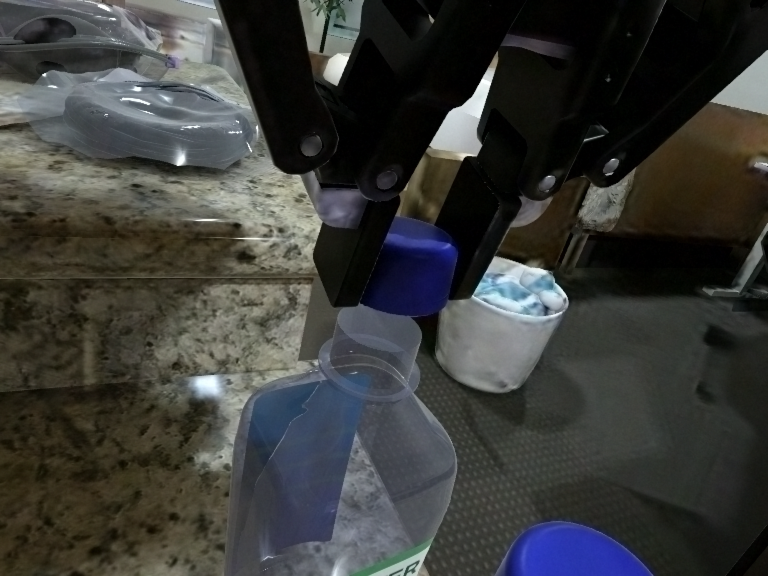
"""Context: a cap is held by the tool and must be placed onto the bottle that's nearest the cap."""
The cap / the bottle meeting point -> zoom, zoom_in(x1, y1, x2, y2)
zoom_in(270, 200, 470, 400)
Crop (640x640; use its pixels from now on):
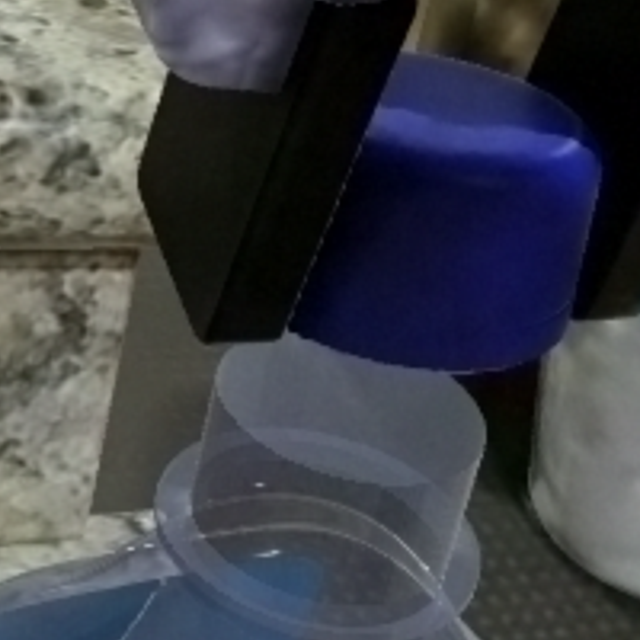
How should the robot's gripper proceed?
Tilt the cap's rear end 3° to the right, pivoting on its lower end. Shift the cap 1.4 mm to the left and 1.5 mm nearer to the camera. Then guide it straight on.
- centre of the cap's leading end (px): (399,289)
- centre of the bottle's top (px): (352,401)
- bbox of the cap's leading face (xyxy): [229, 215, 565, 377]
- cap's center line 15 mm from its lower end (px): (430,137)
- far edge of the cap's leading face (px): (417,223)
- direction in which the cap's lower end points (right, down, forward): [-0.17, 0.88, 0.43]
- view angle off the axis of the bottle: 58°
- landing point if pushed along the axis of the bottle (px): (369,397)
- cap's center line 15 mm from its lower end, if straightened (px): (440,141)
